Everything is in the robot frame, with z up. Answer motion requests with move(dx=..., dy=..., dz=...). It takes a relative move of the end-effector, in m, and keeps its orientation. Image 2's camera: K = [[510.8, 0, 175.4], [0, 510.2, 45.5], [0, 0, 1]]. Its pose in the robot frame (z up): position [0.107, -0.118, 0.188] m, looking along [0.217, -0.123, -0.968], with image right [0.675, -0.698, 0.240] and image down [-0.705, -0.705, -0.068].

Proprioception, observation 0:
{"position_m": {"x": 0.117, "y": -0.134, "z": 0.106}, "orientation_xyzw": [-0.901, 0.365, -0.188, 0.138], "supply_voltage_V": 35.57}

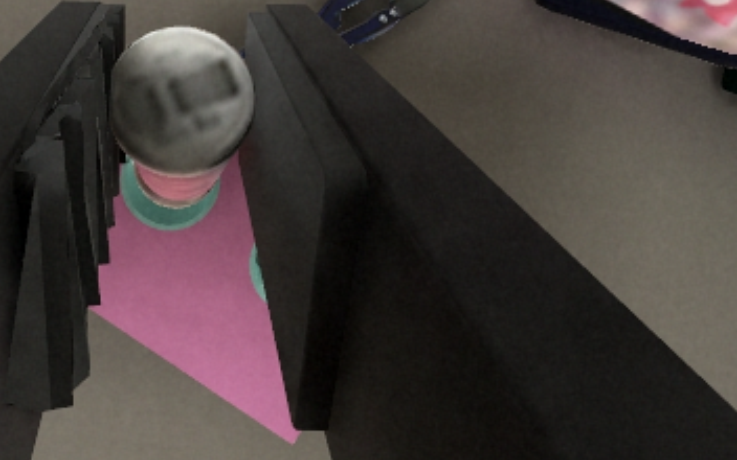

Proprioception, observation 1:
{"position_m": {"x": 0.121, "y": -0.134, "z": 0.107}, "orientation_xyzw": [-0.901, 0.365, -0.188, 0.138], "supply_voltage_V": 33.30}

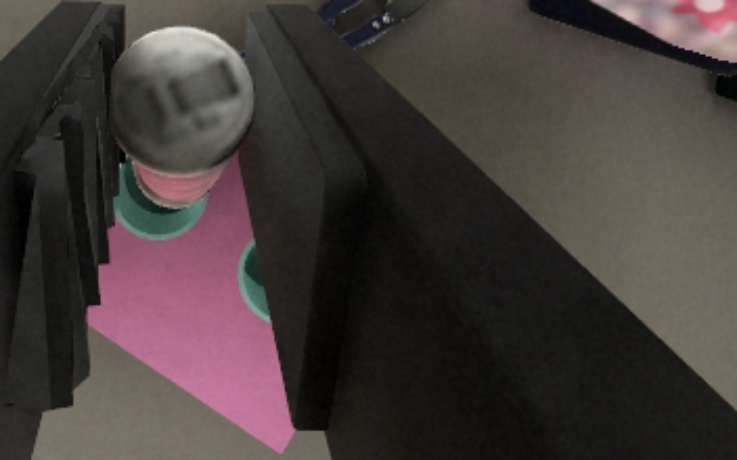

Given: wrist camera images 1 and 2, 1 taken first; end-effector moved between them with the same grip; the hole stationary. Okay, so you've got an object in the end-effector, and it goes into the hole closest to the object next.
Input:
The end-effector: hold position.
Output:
move(dx=0.000, dy=0.000, dz=0.000)
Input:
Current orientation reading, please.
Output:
[-0.901, 0.365, -0.188, 0.138]
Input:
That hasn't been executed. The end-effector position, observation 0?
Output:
{"x": 0.117, "y": -0.134, "z": 0.106}
